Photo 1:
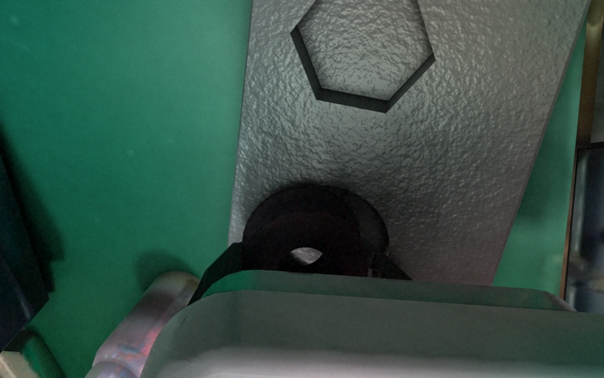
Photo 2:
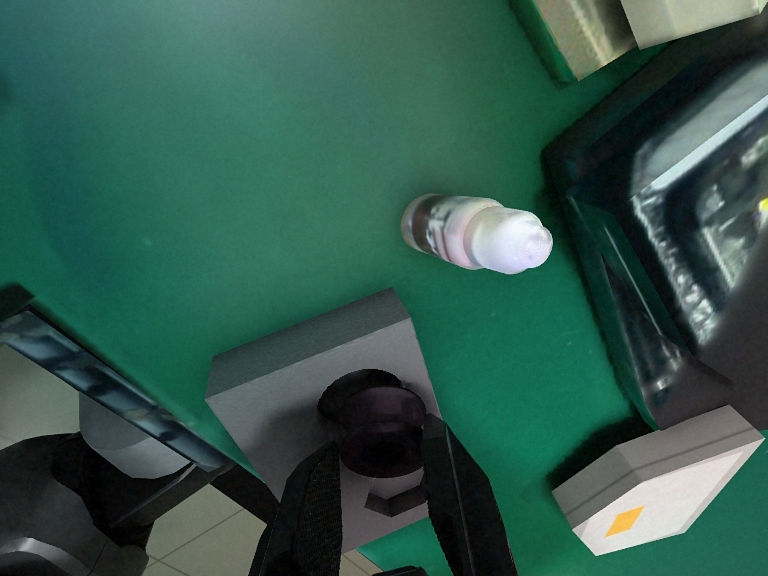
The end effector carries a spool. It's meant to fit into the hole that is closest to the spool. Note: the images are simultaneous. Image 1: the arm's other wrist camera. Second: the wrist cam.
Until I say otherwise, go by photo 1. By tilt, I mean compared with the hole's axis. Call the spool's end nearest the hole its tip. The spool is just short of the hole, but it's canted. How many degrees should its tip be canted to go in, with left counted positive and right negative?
-13°
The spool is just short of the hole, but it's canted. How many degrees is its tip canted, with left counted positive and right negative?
+13°
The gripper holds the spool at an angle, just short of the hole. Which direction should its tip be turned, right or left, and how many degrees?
Right, 13 degrees
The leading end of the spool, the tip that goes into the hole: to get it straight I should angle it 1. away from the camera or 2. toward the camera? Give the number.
2
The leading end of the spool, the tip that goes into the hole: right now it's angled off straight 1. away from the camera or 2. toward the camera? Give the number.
1
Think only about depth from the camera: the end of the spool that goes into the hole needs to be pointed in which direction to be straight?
Toward the camera
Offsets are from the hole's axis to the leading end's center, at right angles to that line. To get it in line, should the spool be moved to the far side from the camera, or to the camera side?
To the far side from the camera, 1 mm.
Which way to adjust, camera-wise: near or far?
Far.
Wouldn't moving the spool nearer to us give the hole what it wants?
No
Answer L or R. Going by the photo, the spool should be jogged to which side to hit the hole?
R
